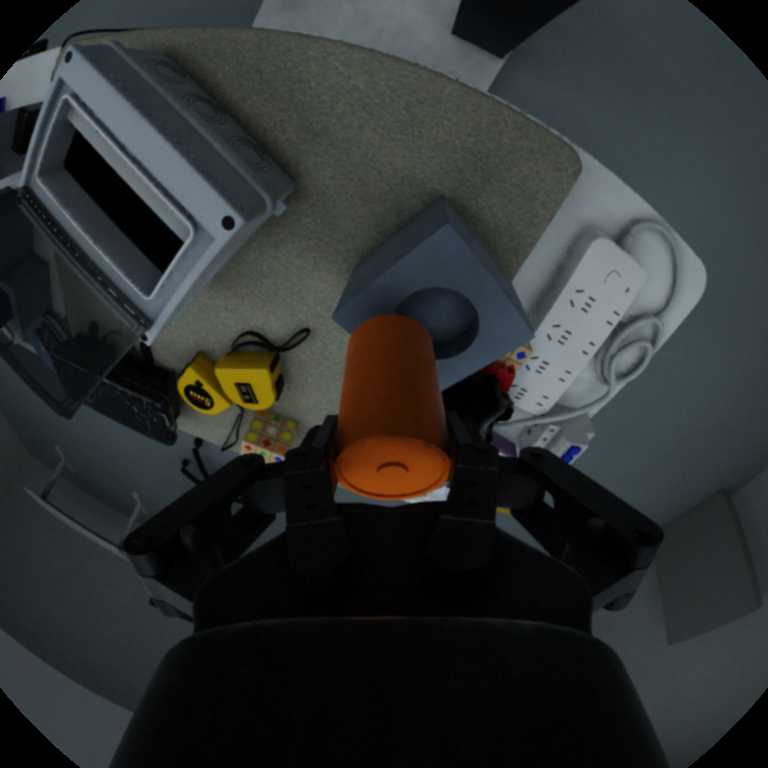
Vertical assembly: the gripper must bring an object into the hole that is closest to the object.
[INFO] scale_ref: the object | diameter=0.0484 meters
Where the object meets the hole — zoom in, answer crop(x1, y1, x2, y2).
crop(240, 200, 580, 540)
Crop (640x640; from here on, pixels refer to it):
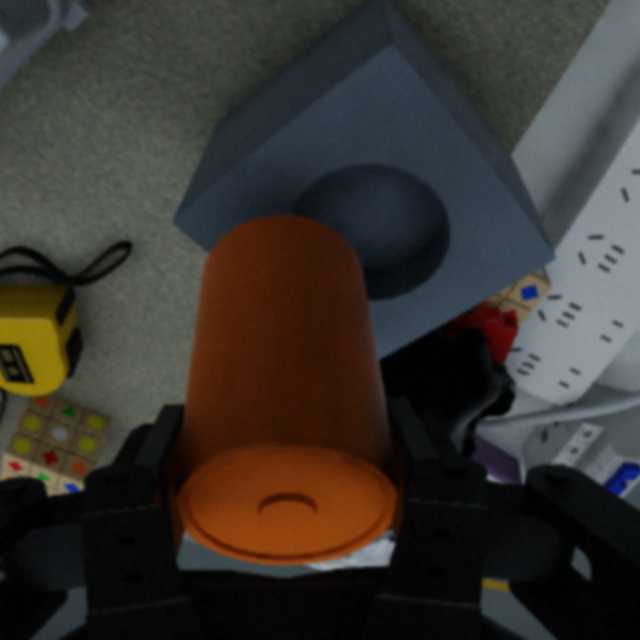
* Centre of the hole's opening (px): (368, 237)
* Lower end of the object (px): (282, 282)
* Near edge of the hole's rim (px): (376, 164)
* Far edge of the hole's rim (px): (361, 301)
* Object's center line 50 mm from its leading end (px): (285, 406)
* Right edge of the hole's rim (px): (449, 244)
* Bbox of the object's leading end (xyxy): [202, 213, 362, 341]
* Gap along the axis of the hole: 20.4 mm
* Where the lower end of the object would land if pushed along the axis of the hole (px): (288, 245)
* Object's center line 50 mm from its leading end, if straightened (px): (263, 406)
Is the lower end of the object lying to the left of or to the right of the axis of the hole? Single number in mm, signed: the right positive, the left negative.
-25.9
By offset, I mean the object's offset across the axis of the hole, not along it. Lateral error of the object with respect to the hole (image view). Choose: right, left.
Left
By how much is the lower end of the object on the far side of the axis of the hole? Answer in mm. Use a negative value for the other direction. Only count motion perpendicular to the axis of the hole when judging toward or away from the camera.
+5.1
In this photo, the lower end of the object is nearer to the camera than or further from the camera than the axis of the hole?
Further
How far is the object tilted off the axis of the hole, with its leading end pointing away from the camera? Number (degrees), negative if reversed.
+0.4
